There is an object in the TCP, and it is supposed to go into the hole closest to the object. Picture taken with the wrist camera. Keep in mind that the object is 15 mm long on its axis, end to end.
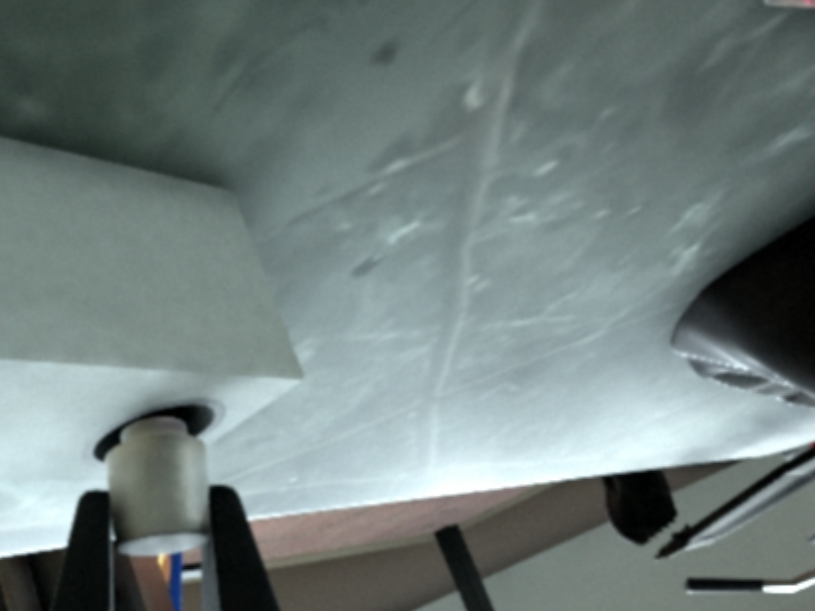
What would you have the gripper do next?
Swing the object's rear end 11° right, pivoting on its leading end. Shift the object 6.4 mm farther from the camera. Then guide it straight in.
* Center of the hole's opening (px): [154, 435]
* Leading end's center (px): [153, 427]
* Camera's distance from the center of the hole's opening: 12.5 cm
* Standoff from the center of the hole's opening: 1.3 mm
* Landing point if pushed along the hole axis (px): [149, 417]
